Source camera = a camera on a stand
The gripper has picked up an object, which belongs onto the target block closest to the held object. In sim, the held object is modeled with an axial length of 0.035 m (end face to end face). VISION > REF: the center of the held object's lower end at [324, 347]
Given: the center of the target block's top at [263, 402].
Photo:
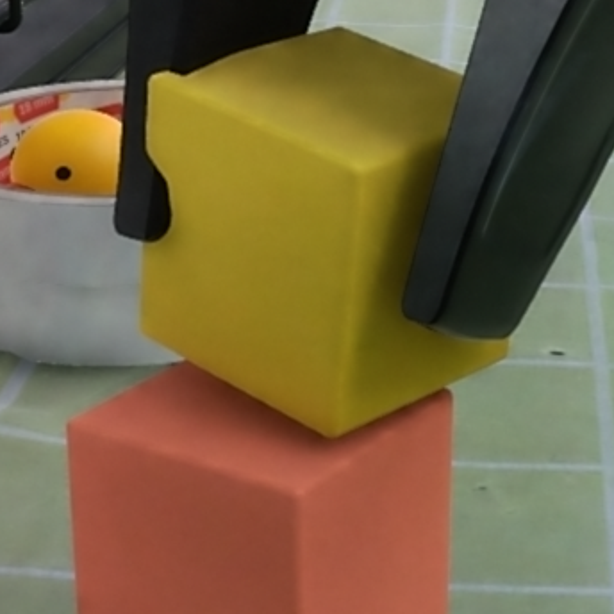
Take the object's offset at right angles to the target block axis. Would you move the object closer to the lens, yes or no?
Yes

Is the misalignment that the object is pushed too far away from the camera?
Yes

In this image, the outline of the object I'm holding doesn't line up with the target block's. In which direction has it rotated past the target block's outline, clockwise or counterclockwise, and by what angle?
Clockwise, 9°.

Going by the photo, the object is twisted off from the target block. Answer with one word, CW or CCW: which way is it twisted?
CW

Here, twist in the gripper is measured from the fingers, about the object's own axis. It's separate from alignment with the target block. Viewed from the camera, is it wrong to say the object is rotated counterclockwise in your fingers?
Yes

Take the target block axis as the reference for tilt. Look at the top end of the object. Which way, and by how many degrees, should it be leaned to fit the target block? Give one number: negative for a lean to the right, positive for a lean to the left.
+5°

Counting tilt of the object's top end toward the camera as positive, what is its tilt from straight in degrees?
5°

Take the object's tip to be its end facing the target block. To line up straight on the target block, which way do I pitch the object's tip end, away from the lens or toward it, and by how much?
Toward the lens, 5°

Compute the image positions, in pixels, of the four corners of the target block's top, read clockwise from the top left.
[60, 420], [234, 327], [458, 386], [297, 492]

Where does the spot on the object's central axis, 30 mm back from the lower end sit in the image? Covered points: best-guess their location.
[344, 128]

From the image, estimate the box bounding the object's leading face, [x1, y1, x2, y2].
[135, 265, 511, 443]

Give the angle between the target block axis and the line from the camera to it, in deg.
66°

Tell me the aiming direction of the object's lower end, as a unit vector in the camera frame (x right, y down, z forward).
[-0.11, 0.86, 0.50]

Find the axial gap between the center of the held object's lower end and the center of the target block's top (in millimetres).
3.2 mm

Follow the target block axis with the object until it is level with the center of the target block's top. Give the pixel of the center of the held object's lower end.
[325, 370]

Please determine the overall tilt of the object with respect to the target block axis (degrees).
7°
